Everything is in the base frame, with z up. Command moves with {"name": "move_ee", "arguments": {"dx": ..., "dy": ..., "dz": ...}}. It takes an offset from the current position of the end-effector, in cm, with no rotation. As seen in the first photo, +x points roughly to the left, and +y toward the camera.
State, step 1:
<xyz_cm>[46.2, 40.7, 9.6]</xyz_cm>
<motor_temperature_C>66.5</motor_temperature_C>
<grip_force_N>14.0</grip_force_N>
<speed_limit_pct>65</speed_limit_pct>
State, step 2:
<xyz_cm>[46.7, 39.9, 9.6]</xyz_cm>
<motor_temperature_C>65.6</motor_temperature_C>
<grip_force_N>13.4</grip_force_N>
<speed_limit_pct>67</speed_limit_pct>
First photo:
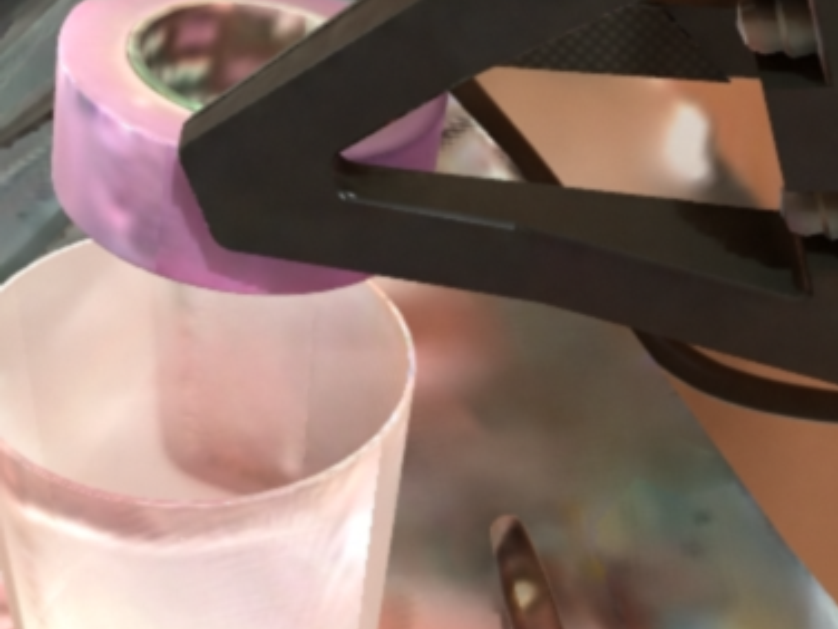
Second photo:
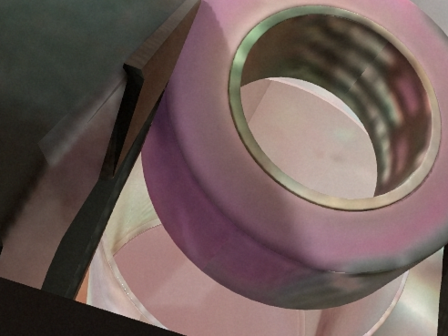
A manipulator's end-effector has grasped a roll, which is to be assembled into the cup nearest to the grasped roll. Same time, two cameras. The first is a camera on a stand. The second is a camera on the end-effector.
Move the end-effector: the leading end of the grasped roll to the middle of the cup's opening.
{"name": "move_ee", "arguments": {"dx": 0.6, "dy": -0.2, "dz": -2.6}}

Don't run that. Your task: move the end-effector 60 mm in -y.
{"name": "move_ee", "arguments": {"dx": 0.0, "dy": -6.0, "dz": 0.0}}

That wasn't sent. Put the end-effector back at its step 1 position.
{"name": "move_ee", "arguments": {"dx": -0.5, "dy": 0.8, "dz": 0.0}}
